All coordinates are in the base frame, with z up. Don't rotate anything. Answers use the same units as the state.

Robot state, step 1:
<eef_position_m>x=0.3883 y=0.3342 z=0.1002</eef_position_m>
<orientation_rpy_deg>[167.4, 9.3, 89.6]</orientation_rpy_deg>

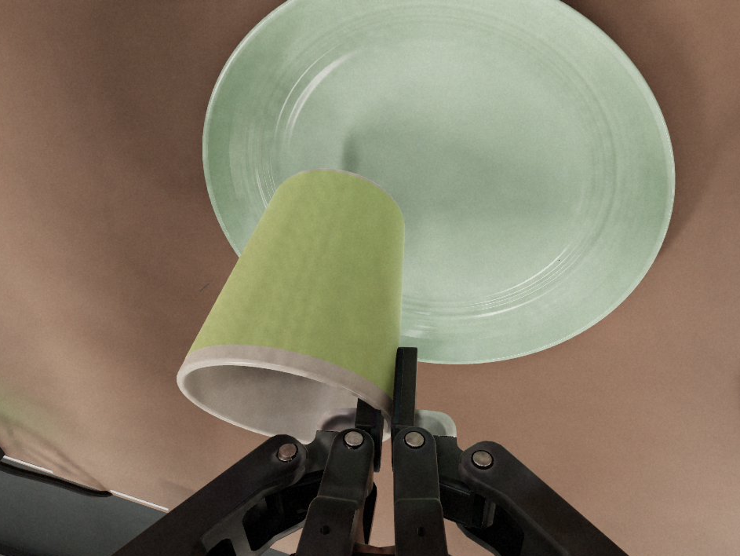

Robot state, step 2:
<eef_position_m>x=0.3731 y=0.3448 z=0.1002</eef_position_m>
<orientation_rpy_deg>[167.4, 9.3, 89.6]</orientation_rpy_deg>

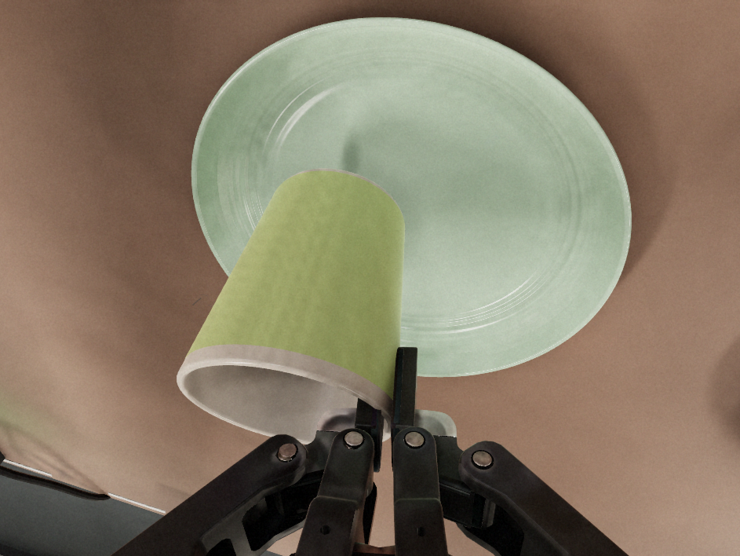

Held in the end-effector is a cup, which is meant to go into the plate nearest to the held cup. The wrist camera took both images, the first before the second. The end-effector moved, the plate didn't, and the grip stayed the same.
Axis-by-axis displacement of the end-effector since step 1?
x=-0.0152 y=0.0106 z=0.0000
